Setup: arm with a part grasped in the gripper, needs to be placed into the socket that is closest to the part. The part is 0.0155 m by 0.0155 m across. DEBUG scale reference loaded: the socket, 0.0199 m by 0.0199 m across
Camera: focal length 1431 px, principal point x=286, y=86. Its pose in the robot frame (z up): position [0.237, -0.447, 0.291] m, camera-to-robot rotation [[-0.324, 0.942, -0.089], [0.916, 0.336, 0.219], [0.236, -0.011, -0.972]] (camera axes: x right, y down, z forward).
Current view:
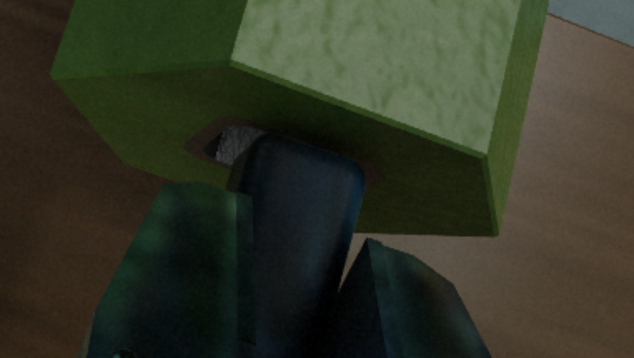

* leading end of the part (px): x=303, y=155
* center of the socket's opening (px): x=282, y=161
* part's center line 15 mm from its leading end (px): x=271, y=266
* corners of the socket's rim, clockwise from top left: x=195, y=152, x=236, y=121, x=374, y=171, x=323, y=197
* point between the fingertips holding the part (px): x=274, y=278
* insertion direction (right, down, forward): [0.25, -0.91, 0.33]
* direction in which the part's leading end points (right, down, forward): [0.26, -0.91, 0.33]
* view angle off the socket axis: 73 degrees
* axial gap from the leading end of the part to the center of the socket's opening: 2.2 mm
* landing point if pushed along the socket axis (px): x=307, y=139
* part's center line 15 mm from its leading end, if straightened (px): x=273, y=266
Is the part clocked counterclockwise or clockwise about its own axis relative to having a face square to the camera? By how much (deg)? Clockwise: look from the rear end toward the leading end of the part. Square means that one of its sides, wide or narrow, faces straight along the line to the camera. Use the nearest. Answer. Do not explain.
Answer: 11 degrees clockwise
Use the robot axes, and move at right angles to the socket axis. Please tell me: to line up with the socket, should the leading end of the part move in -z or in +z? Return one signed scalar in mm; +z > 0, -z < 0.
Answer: -12.5
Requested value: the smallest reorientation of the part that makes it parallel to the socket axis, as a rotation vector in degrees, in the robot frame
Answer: [0, 0, 1]
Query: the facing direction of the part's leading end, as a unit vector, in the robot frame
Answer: [-0.97, 0.01, -0.25]
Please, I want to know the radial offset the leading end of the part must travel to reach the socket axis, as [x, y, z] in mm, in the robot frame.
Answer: [3.3, 0.8, -12.5]
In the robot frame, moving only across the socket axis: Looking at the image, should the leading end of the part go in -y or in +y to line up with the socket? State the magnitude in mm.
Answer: 0.8 mm +y
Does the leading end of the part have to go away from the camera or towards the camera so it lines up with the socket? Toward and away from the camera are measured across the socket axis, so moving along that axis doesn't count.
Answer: away
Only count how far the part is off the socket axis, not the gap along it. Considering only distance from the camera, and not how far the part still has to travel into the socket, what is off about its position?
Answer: It is too close to the camera
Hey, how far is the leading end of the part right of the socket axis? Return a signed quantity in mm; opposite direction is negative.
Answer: 2.5
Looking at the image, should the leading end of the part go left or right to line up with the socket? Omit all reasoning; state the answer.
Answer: left
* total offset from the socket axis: 12.9 mm
